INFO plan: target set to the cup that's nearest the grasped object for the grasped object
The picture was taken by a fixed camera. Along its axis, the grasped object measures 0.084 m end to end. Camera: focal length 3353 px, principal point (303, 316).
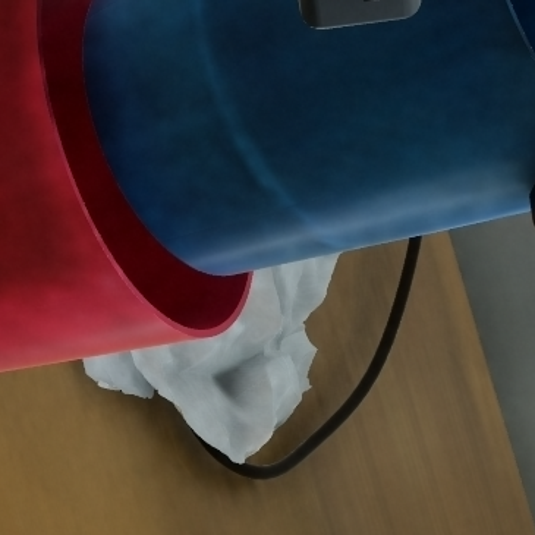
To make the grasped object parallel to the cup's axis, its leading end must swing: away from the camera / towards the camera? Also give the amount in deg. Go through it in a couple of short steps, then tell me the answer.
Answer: If it were straight, the grasped object would be seen about 66° from end-on
It's seen about 60° from end-on
Its back end leans 66 - 60 = 6° towards the camera, so its leading end points away from the camera
So: 6° towards

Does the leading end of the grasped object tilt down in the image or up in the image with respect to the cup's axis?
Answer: down

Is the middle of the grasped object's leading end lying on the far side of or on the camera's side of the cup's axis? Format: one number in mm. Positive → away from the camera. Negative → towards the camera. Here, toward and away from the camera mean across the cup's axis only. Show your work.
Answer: Leading end at (178, 123), cup at (151, 126)
Gap along the axis ≈ 4.8 mm
Pushed straight in, it lands at (154, 131)
Its miss has a component of 1.6 px away from the camera
Scale that way ≈ 2.32 px/mm
Offset = 1.6 / 2.32 = 0.7 mm
So: 0.7

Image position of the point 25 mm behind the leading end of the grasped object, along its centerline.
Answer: (296, 76)

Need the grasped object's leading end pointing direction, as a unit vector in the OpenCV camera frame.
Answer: [-0.82, 0.30, 0.48]

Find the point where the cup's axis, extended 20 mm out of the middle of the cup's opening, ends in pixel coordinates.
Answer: (251, 93)

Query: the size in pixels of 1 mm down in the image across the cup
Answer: 5.7

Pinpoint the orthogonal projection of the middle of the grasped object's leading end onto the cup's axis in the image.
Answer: (175, 118)

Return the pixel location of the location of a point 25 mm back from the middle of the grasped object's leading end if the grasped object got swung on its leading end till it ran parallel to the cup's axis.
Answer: (304, 81)

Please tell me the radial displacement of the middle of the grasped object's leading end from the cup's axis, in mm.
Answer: 1.2
